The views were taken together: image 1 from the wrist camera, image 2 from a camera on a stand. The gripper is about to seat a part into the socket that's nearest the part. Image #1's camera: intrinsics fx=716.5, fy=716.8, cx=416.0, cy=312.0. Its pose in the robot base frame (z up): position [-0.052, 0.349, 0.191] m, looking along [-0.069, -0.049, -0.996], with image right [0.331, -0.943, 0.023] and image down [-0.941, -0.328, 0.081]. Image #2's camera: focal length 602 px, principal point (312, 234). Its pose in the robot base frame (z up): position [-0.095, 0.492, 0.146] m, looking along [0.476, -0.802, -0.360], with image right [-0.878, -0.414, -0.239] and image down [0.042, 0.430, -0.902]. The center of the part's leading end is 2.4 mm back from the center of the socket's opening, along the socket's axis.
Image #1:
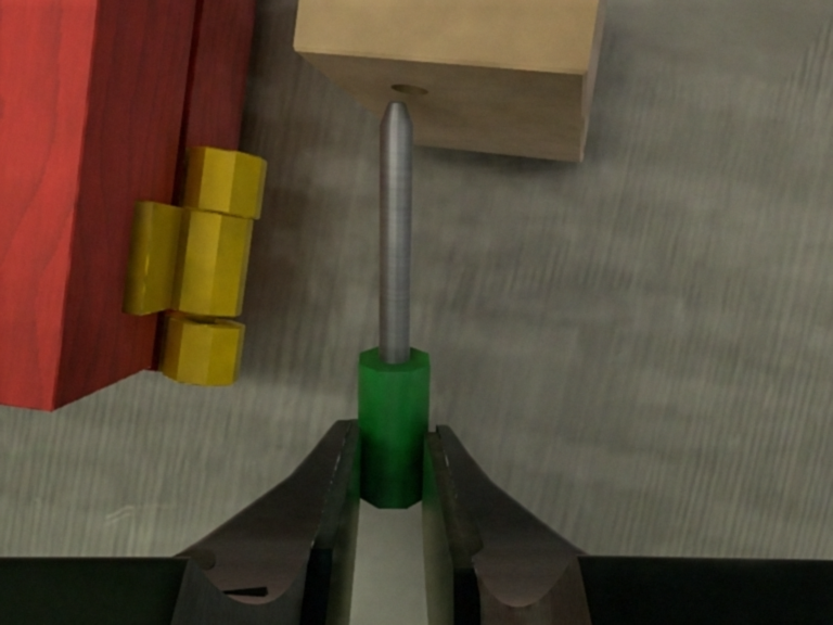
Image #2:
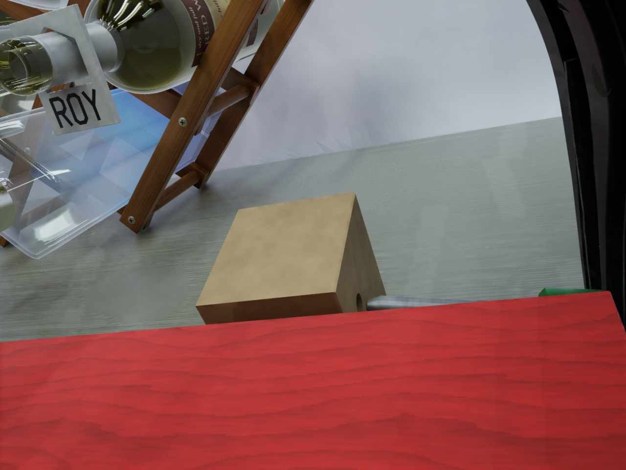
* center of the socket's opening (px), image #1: (409, 89)
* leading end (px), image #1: (396, 101)
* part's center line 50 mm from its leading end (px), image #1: (394, 366)
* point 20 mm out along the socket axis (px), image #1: (394, 203)
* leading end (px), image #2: (366, 305)
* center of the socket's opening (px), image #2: (359, 304)
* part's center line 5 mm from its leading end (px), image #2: (384, 306)
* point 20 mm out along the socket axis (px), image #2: (429, 298)
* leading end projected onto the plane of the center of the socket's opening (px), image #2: (357, 306)
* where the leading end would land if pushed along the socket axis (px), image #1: (398, 87)
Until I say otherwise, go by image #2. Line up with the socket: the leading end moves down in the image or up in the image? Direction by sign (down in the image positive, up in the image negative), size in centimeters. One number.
-0.04
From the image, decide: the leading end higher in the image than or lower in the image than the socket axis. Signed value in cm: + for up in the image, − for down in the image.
-0.04
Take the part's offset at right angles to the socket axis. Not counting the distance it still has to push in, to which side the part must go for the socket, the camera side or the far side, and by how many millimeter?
To the far side, 2.0 mm.
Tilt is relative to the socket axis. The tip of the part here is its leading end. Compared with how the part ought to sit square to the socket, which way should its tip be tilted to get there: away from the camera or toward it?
Away from the camera
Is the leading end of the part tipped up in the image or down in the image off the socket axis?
up
